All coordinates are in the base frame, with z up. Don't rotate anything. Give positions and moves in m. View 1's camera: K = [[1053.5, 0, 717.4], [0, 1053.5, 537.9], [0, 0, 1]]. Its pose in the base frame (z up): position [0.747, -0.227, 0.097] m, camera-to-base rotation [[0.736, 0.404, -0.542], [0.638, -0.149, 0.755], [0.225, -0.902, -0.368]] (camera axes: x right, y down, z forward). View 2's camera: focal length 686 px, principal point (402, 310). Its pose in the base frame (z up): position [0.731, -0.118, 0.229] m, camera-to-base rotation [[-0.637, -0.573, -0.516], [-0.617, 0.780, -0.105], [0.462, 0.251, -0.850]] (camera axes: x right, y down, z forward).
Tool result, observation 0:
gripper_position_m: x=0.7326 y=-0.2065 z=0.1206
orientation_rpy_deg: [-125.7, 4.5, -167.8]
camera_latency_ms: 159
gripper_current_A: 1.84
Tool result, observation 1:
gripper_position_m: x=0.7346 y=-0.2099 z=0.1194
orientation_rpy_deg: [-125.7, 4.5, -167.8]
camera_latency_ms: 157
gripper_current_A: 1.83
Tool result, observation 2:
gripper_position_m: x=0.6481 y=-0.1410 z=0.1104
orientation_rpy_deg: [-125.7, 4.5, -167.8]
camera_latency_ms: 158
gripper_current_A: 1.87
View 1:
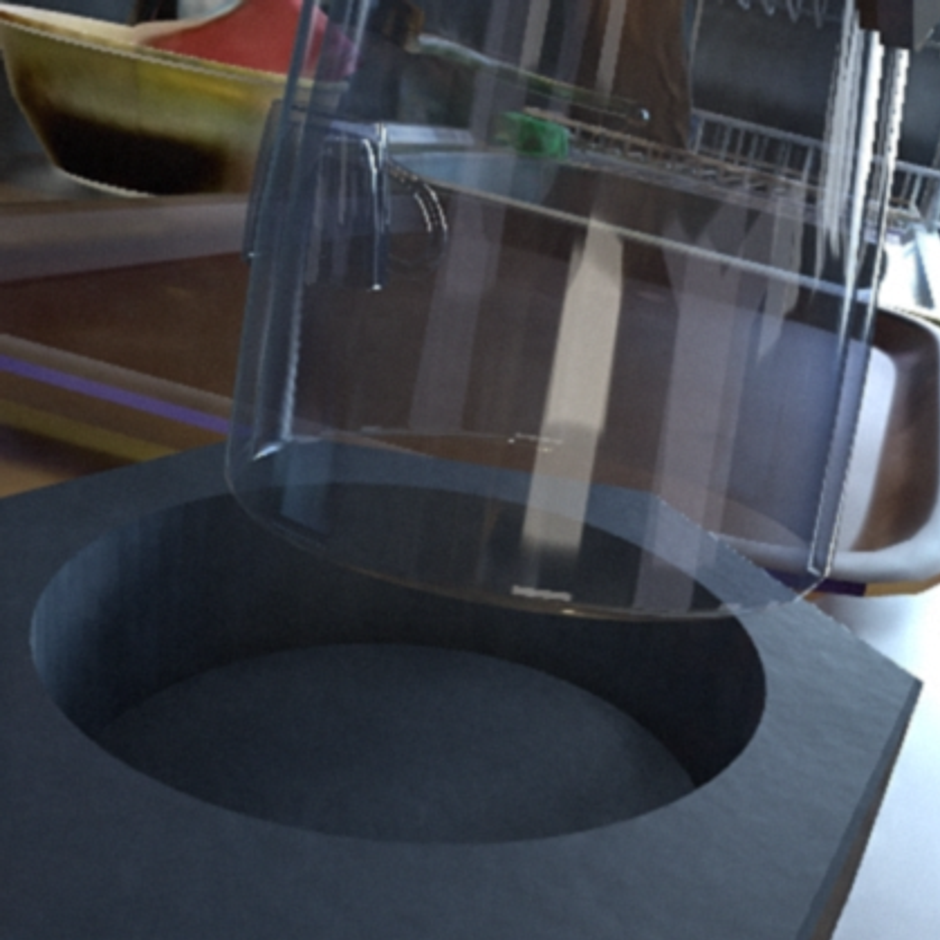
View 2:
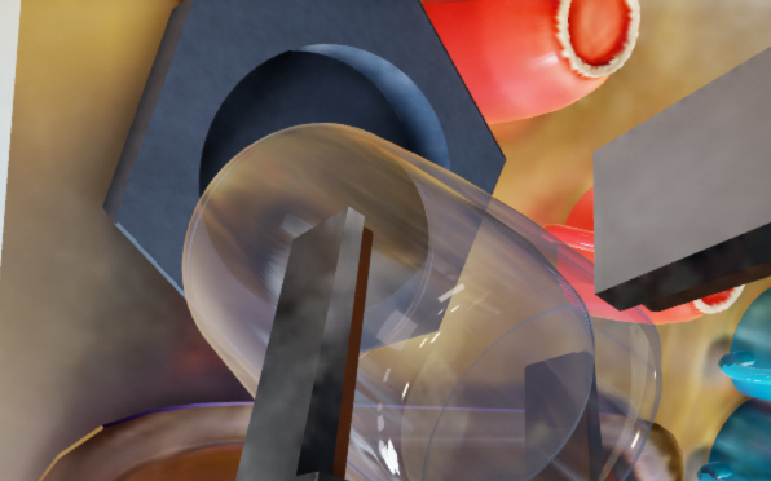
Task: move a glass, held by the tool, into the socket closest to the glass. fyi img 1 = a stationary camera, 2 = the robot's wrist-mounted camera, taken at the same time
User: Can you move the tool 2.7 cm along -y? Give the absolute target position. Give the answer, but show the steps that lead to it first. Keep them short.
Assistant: Now at x=0.6481 y=-0.1410 z=0.1104
Move by x=0.0000 y=-0.0270 z=0.0000
x: 0.6481 + 0.0000 = 0.6481
y: -0.1410 - 0.0270 = -0.1680
z: 0.1104 + 0.0000 = 0.1104
Answer: x=0.6481 y=-0.1680 z=0.1104

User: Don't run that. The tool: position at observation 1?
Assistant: x=0.7346 y=-0.2099 z=0.1194
